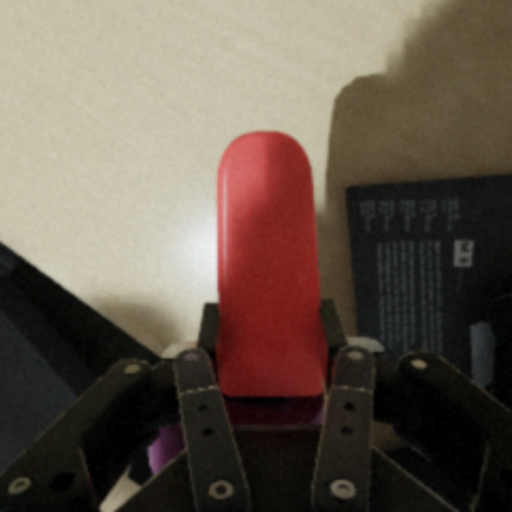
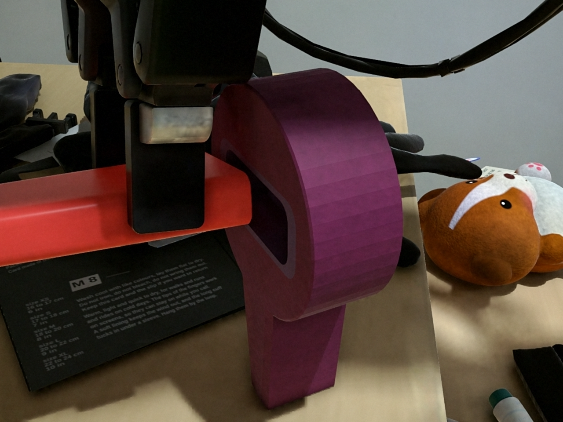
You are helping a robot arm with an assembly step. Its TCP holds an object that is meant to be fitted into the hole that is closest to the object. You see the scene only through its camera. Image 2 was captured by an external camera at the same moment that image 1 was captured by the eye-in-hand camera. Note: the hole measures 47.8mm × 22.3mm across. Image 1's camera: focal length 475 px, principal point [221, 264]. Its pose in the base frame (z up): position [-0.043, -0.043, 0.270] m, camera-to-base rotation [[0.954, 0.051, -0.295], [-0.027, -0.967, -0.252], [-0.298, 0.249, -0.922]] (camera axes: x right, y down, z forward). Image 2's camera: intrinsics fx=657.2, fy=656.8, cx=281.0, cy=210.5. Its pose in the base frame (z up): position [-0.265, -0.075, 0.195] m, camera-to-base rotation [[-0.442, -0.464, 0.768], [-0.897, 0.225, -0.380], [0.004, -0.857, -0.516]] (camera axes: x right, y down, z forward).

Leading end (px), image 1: [271, 385]
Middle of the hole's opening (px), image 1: [234, 387]
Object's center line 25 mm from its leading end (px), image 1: [269, 333]
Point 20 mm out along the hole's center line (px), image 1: [233, 346]
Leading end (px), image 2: [226, 185]
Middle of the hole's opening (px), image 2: [254, 204]
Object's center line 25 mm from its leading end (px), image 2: [154, 196]
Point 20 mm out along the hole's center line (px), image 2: [195, 218]
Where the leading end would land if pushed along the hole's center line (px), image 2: [234, 183]
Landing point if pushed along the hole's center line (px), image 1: [271, 391]

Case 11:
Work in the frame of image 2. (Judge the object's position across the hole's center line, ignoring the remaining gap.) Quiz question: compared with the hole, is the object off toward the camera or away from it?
Away from it

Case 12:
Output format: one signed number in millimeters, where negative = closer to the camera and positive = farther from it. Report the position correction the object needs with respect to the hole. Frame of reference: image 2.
-14.5

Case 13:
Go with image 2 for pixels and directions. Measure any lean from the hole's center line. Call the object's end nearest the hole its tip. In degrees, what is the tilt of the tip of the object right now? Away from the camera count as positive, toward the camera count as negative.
+3°

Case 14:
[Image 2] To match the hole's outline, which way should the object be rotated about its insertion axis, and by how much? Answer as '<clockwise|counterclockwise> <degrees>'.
clockwise 13

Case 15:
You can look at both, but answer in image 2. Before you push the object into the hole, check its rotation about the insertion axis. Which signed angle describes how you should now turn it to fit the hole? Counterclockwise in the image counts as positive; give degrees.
-13°

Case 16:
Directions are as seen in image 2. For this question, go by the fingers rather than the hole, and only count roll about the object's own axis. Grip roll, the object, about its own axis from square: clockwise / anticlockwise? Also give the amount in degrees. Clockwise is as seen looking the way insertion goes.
1° clockwise

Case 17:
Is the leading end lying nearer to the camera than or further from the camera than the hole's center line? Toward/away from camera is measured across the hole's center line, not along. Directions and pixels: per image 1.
Nearer

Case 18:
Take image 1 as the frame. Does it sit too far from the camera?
No.

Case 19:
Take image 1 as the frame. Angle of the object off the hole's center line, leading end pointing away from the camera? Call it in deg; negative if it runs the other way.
4

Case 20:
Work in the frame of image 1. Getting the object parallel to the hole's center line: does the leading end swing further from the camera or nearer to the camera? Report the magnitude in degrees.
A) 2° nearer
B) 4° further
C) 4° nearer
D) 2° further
C
